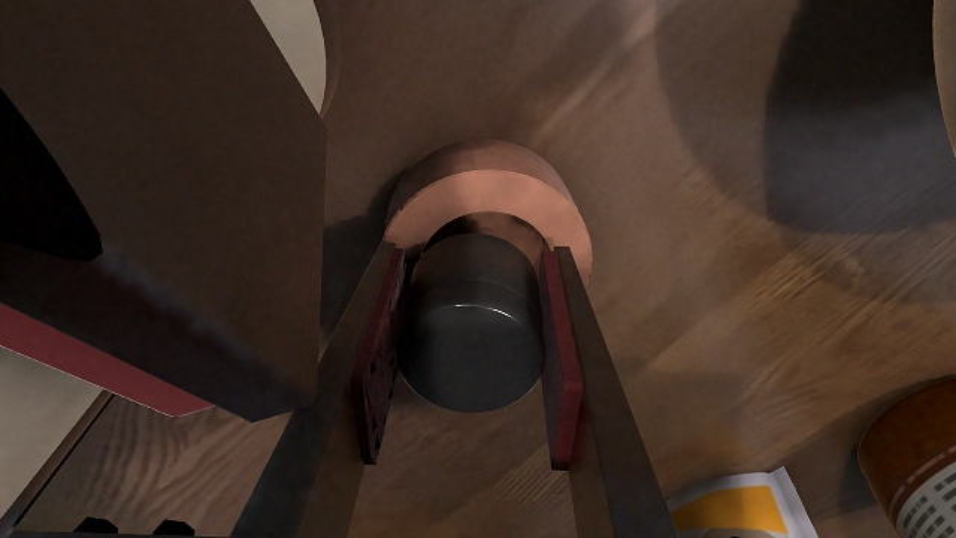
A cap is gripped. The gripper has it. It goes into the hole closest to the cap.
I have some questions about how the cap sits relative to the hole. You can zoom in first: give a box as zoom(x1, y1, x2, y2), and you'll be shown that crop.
zoom(350, 110, 640, 400)
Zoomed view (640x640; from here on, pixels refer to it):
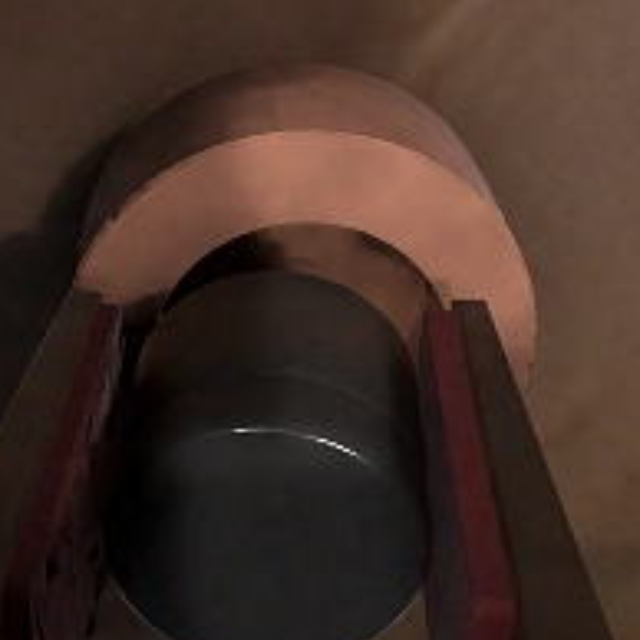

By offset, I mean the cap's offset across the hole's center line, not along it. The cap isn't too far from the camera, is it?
Yes, it is.

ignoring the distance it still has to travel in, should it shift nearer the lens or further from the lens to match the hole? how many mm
nearer the lens, 2.0 mm

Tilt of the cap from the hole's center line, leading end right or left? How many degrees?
4° right

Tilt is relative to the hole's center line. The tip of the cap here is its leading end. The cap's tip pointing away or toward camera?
away

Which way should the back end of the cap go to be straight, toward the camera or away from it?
Away from the camera, by 2°.

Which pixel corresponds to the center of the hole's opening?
[301, 357]

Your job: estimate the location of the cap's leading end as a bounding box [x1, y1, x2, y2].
[136, 270, 416, 505]

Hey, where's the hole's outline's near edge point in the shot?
[289, 223]

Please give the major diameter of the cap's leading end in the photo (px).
280

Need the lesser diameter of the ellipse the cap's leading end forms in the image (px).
233

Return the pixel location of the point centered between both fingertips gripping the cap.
[275, 389]

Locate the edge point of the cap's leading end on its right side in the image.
[416, 387]

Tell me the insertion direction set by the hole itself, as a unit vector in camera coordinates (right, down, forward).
[-0.05, -0.53, 0.84]

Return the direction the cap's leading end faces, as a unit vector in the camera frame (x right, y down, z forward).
[0.03, -0.52, 0.86]

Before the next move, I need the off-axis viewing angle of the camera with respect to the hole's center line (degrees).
33

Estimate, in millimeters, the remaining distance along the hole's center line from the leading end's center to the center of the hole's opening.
4.2 mm

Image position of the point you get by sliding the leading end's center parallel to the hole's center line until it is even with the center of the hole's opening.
[274, 374]
